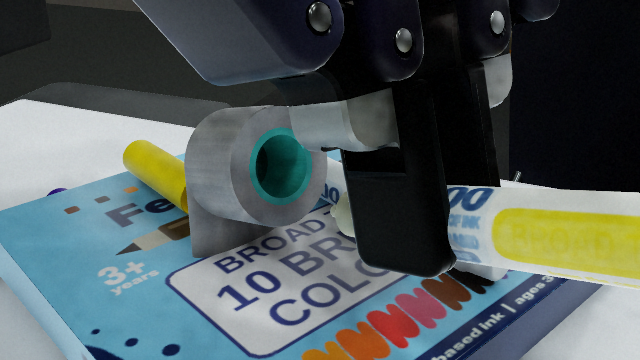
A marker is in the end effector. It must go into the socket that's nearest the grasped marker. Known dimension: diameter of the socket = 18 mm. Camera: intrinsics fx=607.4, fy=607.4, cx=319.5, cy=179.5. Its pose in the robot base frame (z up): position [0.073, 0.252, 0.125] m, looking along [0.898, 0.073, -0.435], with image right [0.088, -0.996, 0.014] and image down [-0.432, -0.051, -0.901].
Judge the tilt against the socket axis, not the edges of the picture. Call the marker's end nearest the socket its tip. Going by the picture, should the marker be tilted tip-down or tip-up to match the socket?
tip-up
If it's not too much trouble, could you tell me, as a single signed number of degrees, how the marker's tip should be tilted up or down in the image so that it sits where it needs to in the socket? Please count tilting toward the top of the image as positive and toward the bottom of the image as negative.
+1.7°
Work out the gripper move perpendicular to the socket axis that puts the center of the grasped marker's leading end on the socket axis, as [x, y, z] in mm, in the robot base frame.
[5.1, -1.0, 9.0]
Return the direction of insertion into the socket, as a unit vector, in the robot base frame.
[0.65, 0.70, -0.29]
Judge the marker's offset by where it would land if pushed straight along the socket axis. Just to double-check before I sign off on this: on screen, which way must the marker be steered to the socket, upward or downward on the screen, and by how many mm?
Upward, 10.4 mm
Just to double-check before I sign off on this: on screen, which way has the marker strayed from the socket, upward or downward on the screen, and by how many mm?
Downward, 10.4 mm
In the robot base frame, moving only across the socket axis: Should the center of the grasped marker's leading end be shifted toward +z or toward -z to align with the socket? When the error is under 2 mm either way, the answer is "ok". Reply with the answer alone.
+z
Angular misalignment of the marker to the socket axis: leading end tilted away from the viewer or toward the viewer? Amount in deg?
Away, 1.5 degrees
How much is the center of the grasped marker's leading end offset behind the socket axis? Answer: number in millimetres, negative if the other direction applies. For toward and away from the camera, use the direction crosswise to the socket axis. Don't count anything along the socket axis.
-0.7
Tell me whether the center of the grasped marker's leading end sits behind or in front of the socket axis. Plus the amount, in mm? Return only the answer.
In front, 0.7 mm
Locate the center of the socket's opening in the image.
(282, 166)
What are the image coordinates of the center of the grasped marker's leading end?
(332, 210)
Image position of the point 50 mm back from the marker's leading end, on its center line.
(503, 227)
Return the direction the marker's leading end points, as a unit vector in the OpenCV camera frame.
[-0.63, -0.02, 0.78]
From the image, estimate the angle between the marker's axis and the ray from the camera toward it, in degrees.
40.1 degrees
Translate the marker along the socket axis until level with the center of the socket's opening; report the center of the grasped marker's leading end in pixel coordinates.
(276, 202)
